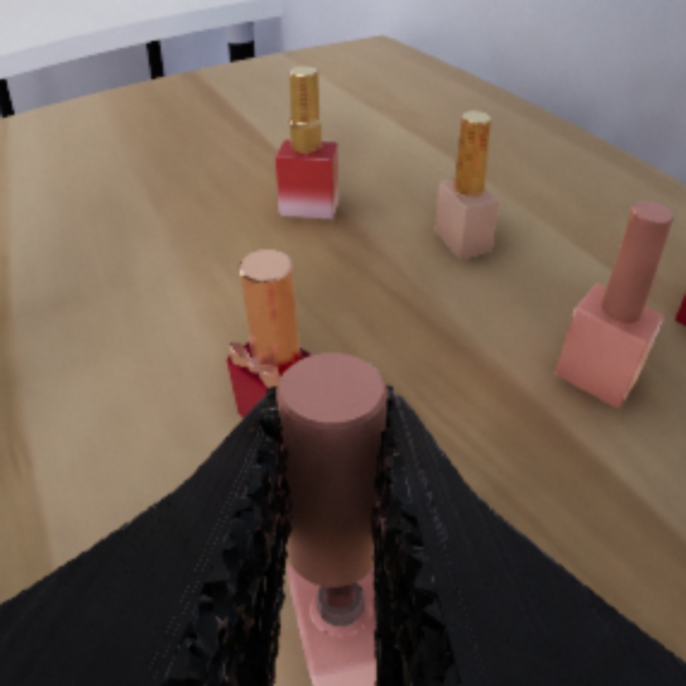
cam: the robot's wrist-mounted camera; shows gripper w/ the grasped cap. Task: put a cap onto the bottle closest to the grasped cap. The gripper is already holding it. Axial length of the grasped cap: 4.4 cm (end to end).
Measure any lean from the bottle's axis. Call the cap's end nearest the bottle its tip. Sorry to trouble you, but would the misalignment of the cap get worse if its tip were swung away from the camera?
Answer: No

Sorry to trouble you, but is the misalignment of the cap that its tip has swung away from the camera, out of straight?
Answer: No

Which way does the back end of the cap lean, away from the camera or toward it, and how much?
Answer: Away from the camera, 6 degrees.

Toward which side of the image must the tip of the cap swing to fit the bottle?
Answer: Right
